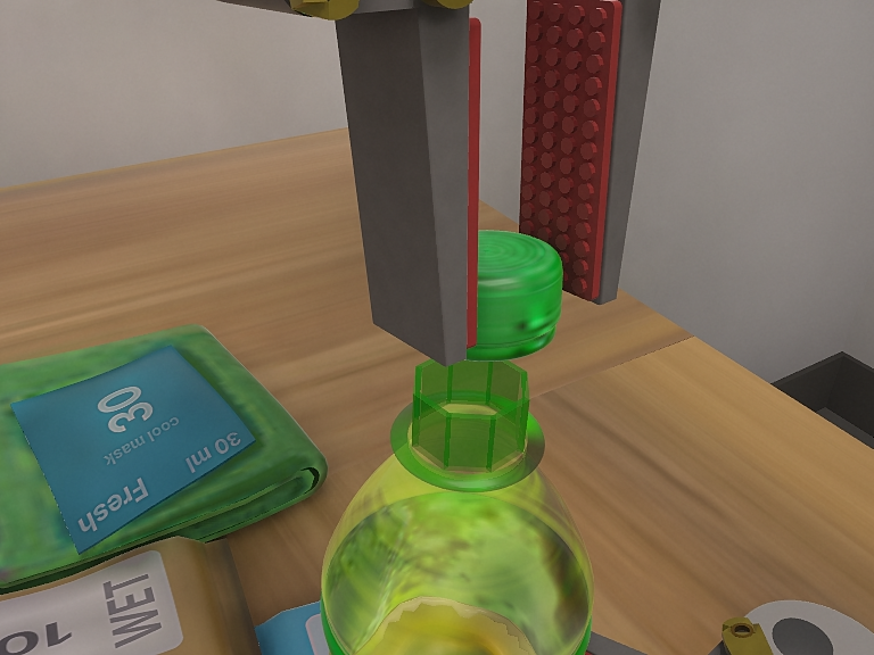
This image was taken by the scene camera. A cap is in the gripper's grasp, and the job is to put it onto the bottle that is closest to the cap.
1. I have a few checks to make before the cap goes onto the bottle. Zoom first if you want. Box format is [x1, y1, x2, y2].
[370, 200, 680, 510]
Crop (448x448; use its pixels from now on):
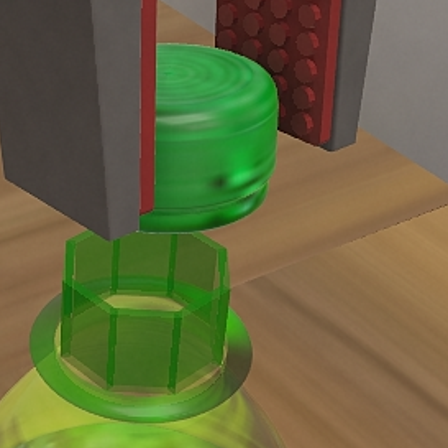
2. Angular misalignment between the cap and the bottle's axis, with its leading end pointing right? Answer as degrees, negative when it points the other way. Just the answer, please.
+4
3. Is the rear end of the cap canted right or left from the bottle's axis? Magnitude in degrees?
Left, 4°
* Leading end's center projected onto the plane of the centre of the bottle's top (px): (164, 230)
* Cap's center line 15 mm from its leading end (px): (167, 88)
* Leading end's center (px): (167, 188)
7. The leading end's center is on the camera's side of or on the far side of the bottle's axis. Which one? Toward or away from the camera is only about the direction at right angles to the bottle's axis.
Far side
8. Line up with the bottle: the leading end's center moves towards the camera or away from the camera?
Towards
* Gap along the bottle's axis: 7 mm
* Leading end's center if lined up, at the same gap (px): (149, 220)
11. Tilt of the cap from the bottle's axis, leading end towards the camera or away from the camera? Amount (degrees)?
Towards, 7°
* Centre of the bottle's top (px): (146, 264)
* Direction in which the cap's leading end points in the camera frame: [0.02, 0.90, 0.43]
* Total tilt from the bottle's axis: 8°
